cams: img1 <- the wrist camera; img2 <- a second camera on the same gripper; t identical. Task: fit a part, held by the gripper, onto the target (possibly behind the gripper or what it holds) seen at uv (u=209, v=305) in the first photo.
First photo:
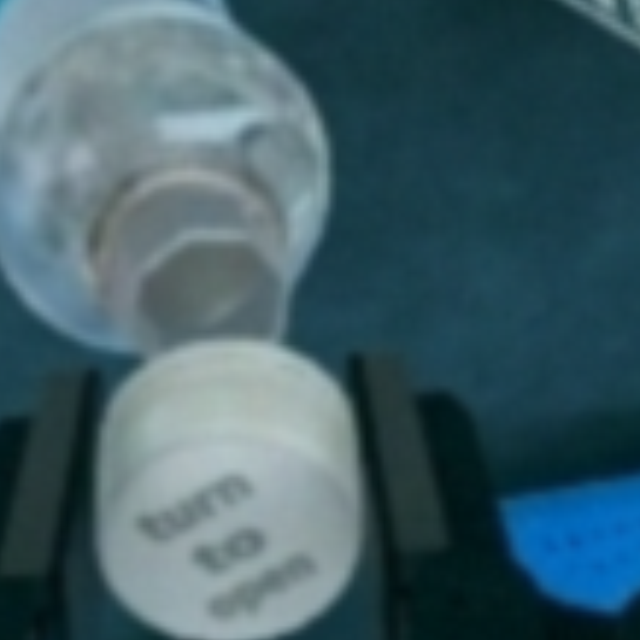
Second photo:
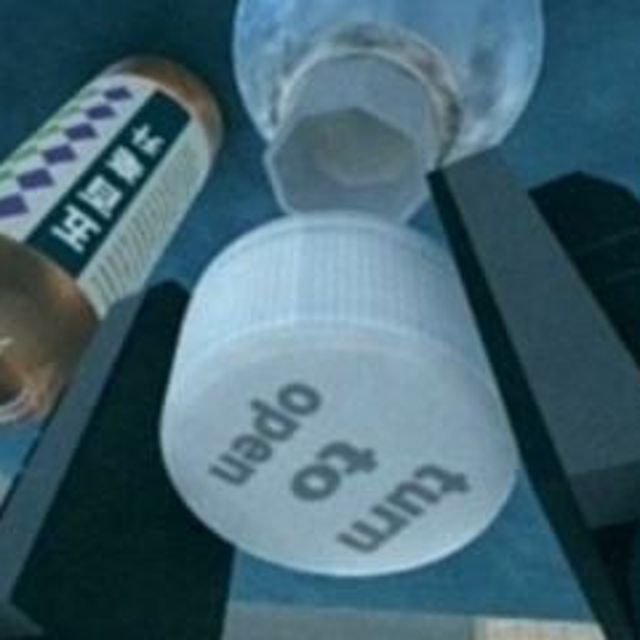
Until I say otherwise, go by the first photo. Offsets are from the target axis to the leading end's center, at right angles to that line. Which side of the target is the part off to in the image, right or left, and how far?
Left, 4 mm
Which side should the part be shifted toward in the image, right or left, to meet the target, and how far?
Right, 4 mm
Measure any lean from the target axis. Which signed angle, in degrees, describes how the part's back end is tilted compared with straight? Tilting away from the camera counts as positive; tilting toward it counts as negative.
+2°
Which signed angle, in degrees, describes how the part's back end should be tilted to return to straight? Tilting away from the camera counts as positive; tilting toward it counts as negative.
-2°
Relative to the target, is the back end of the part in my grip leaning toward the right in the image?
No
